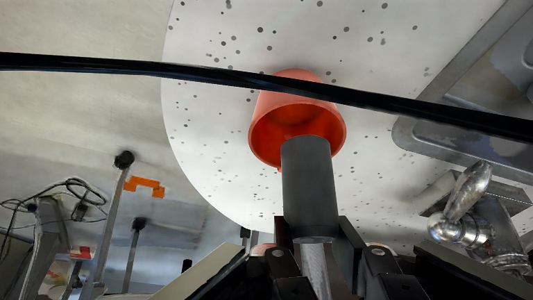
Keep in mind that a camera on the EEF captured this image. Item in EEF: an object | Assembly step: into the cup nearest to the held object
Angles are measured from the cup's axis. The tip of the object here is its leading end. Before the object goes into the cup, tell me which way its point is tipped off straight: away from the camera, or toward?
Toward
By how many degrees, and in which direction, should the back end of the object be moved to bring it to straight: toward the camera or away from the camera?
16.5°, toward the camera
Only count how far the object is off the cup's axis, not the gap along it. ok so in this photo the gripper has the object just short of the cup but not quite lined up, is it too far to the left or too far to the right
too far to the right
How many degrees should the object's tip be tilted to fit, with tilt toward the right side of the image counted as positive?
-2.1°
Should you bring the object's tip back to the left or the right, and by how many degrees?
The left, 2.1°
